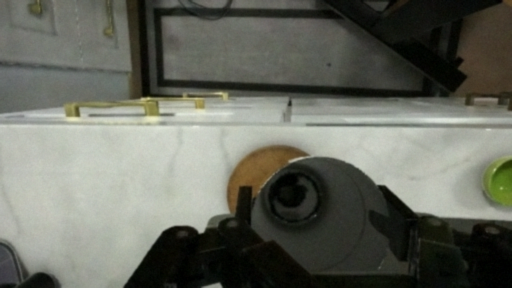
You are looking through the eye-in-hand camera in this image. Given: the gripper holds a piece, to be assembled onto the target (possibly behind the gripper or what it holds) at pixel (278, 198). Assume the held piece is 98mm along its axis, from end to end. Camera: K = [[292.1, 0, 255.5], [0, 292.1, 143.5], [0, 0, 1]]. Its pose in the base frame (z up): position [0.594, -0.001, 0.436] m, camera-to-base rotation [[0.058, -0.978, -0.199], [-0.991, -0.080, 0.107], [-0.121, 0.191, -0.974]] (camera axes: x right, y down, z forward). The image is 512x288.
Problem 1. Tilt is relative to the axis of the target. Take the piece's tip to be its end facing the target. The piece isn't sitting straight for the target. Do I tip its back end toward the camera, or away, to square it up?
Away

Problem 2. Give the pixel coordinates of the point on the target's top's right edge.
(331, 203)

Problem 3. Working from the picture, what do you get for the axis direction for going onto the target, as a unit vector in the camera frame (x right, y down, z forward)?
[0.12, -0.19, 0.97]

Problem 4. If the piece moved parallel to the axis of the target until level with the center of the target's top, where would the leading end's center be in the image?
(293, 182)

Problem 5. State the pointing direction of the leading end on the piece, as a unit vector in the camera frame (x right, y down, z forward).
[0.00, 0.03, 1.00]

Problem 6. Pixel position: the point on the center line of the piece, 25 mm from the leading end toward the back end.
(298, 201)

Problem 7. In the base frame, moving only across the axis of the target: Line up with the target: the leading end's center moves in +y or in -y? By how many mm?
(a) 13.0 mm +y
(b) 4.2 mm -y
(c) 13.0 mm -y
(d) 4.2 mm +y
a

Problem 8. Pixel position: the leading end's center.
(293, 196)

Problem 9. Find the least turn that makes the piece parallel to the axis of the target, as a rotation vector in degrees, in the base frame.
[-6, -13, 0]

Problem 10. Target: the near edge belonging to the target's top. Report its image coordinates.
(281, 147)

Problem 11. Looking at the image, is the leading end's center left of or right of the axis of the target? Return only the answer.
right

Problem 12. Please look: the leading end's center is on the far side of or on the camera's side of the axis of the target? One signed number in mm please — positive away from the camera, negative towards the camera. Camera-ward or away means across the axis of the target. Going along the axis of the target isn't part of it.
-16.8

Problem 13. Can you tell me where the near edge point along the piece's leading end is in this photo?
(294, 167)

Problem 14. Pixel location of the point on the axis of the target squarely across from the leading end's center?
(276, 214)

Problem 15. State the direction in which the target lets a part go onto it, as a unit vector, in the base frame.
[0.00, 0.00, -1.00]

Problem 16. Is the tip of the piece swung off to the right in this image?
No.

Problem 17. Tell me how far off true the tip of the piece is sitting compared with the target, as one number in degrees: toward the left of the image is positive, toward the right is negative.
6°
